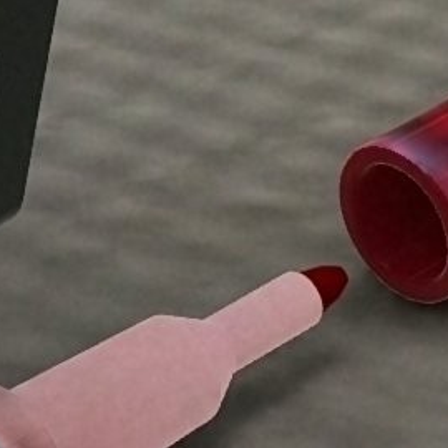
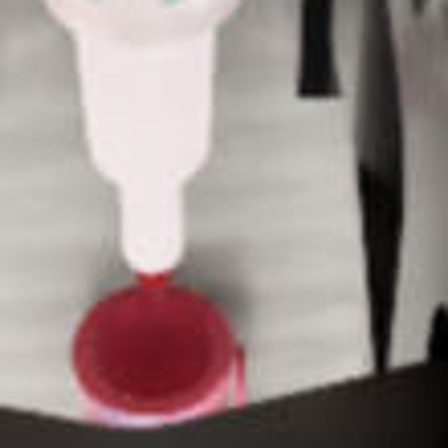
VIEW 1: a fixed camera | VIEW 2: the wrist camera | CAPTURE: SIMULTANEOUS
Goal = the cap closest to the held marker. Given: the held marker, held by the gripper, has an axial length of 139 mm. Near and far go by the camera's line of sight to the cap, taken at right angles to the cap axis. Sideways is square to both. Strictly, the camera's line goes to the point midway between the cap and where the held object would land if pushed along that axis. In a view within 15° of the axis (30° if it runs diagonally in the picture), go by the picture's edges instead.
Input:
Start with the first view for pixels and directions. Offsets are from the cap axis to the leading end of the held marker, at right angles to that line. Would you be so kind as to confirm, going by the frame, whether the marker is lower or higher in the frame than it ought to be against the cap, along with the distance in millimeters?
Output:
Lower, 1 mm
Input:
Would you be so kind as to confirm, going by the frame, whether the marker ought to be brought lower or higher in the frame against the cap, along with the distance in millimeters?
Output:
Higher, 1 mm
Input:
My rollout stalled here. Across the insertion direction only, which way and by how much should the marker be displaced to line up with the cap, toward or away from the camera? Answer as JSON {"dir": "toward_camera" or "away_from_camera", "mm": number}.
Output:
{"dir": "toward_camera", "mm": 1}
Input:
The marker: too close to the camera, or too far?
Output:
Too far
